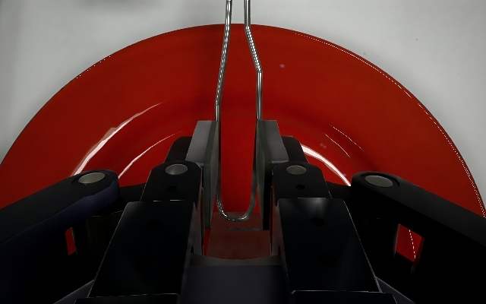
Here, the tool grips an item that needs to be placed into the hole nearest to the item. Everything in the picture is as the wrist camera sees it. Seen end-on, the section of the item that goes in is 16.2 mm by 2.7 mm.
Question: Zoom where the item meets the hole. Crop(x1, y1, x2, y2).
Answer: crop(140, 30, 390, 280)
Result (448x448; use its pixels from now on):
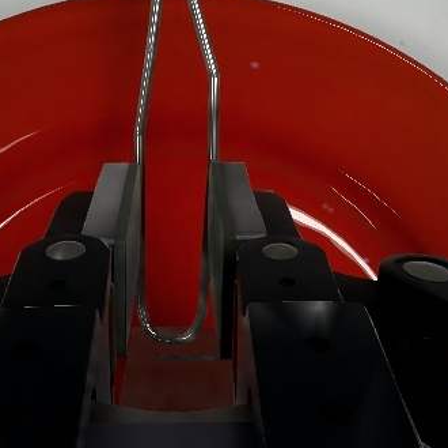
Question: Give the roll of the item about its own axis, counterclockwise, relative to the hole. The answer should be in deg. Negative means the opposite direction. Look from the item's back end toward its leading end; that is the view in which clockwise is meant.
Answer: -15.6
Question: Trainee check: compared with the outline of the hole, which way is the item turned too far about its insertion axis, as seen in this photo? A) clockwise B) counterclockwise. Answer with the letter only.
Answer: A
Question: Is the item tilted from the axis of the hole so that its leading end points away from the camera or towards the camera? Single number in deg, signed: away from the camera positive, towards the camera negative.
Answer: 10.0
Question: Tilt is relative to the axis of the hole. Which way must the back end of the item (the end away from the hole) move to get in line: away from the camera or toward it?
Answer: Away from the camera
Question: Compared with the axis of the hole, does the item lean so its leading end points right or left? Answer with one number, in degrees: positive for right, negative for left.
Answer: -0.5
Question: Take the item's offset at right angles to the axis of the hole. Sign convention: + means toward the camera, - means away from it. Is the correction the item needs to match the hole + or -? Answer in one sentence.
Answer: The correction is -.
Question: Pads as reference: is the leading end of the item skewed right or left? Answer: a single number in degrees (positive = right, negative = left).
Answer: -1.3
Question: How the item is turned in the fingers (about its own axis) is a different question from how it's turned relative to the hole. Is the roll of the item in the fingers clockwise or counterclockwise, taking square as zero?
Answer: Clockwise
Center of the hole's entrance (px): (194, 357)
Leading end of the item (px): (169, 343)
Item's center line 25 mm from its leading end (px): (172, 231)
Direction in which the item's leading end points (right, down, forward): [-0.03, 0.96, 0.26]
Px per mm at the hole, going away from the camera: 1.3
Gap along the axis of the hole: 5.2 mm
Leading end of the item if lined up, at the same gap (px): (195, 334)
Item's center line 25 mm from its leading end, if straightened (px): (172, 227)
